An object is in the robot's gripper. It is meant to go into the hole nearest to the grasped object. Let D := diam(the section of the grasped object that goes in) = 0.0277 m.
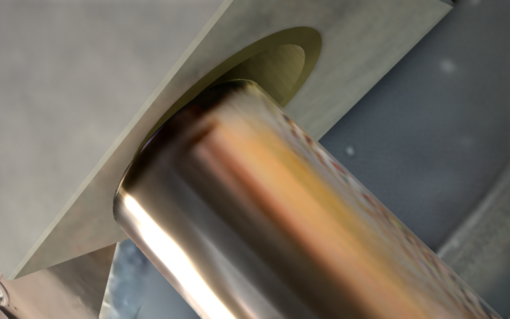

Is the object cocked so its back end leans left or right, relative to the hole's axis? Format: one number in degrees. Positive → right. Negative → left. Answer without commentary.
+7
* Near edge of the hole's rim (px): [209, 83]
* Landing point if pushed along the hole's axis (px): [175, 137]
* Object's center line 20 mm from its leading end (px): [287, 252]
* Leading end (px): [186, 151]
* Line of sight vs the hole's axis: 71 degrees
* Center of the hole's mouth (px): [229, 115]
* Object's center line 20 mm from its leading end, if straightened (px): [274, 265]
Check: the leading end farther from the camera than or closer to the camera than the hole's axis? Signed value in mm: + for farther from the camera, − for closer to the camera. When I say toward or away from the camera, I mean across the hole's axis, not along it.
-7.4
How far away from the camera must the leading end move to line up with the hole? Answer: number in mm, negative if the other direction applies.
+7.4
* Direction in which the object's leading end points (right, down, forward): [-0.70, -0.67, 0.24]
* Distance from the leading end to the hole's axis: 11.0 mm
